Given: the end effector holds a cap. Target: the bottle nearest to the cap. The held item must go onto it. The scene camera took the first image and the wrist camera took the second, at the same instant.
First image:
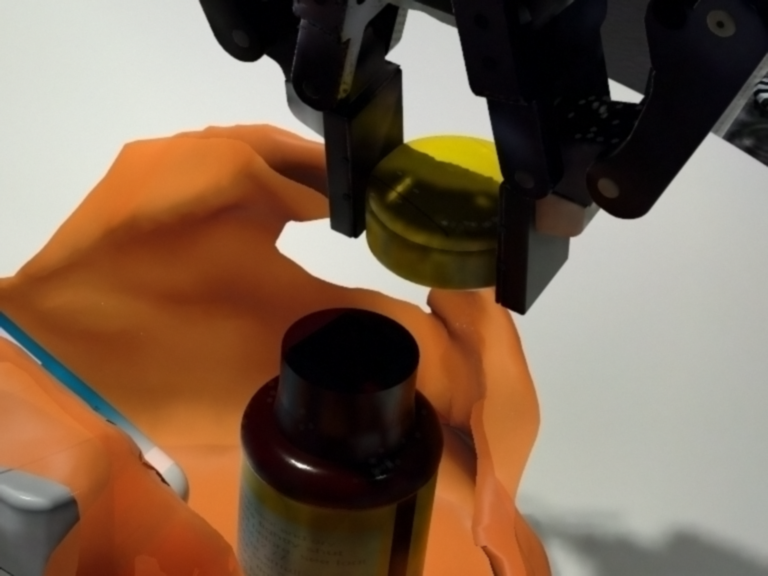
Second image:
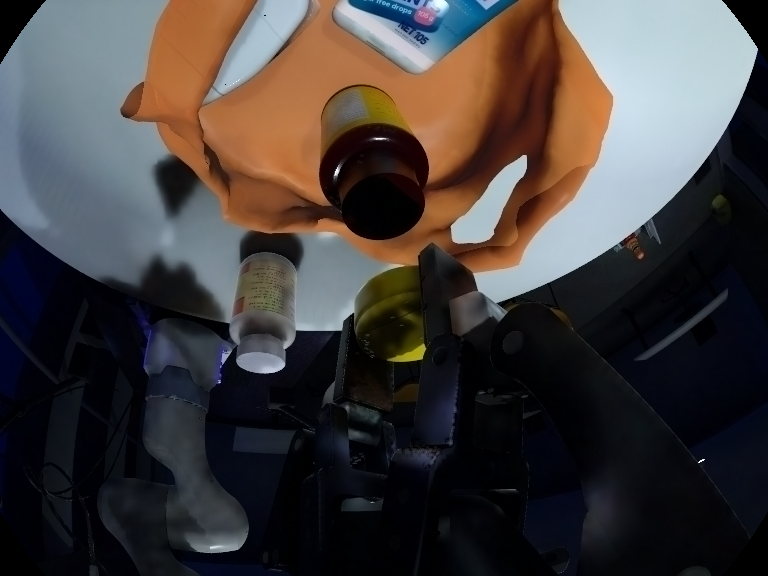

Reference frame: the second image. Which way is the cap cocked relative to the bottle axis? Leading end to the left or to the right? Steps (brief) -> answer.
Leading end at (407, 303)
10 mm back along its center line: (411, 324)
If it were straight, that would be at (413, 325)
The difference has a component of 1.2 px to the left
At about 2.8 px/mm, that's 1.2 / 2.8 = 0.4 mm
Its back end leans asin(0.4 / 10) = 2° that way, so its leading end points to the right
So: right
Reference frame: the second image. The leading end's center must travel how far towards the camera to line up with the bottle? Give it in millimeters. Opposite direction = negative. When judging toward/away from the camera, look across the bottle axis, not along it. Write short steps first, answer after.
The second image: leading end at (407, 303), bottle at (383, 209)
The first image: leading end at (452, 235), bottle at (350, 349)
Let g be the gap along the axis, d the offset away from the second image's camera, and s the offset to the right in the second image
s ≈ -0.3 mm
In the second image it looks 35.8 mm out along the axis: 0.62 g + 0.79 d = 35.8
In the first image it looks 20.7 mm across the axis (right is positive): 0.94 d - 0.34 s = 20.7
Solving: g = 29.8 mm, d = 21.9 mm
So: 21.9
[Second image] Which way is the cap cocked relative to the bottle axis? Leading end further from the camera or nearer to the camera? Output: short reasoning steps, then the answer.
Leading end at (407, 303)
10 mm back along its center line: (411, 324)
If it were straight, that would be at (413, 325)
The difference has a component of 0.8 px nearer to the camera
At about 1.38 px/mm, that's 0.8 / 1.38 = 0.6 mm
Its back end leans asin(0.6 / 10) = 3° that way, so its leading end points further from the camera
So: further
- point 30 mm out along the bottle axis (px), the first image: (361, 244)
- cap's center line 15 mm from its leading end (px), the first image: (458, 182)
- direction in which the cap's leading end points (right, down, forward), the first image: [-0.05, 0.77, 0.63]
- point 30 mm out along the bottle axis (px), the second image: (398, 265)
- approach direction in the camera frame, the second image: [-0.16, -0.78, 0.61]
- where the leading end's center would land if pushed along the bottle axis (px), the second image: (393, 247)
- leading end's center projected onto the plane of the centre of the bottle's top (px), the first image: (438, 339)
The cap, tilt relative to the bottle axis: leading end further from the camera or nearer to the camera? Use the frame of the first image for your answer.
further
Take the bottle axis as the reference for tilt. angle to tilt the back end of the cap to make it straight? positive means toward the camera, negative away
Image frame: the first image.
-3°
